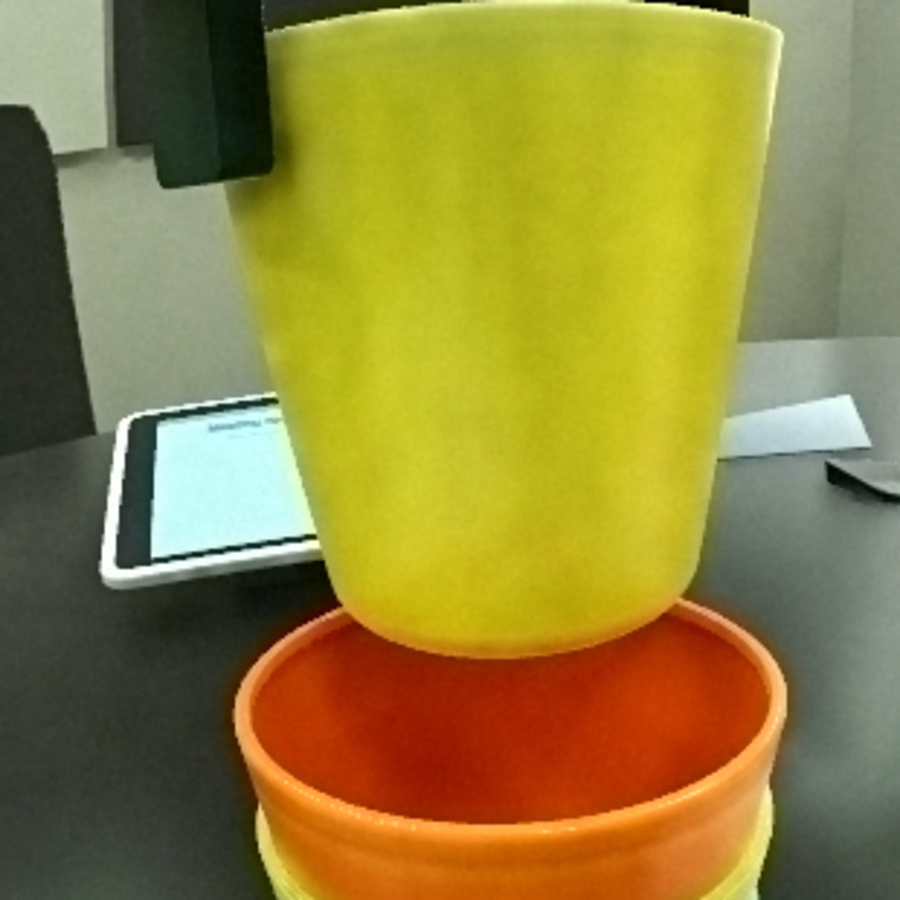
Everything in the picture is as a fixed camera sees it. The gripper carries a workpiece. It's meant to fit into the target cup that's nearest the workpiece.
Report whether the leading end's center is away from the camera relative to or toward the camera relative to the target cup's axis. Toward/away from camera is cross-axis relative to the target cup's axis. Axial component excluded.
away

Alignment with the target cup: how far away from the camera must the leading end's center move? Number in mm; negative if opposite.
-22.4

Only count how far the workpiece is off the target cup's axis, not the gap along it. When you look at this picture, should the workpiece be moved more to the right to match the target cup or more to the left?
left

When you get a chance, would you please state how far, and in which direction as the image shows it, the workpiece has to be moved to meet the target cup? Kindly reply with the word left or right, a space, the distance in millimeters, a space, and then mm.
left 1.3 mm

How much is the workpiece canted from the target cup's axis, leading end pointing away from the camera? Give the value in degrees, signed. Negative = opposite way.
3

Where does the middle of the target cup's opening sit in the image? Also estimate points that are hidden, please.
(509, 673)

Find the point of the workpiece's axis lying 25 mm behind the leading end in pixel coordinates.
(507, 435)

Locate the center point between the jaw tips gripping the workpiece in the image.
(491, 210)

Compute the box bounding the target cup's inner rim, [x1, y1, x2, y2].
[248, 578, 768, 823]

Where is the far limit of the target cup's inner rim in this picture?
(507, 578)

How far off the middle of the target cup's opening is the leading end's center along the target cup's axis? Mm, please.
4.2 mm

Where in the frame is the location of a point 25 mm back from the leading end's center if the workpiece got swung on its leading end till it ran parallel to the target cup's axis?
(512, 432)

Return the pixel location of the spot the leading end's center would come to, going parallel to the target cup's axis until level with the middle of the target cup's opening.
(516, 610)

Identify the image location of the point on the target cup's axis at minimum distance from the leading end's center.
(508, 646)
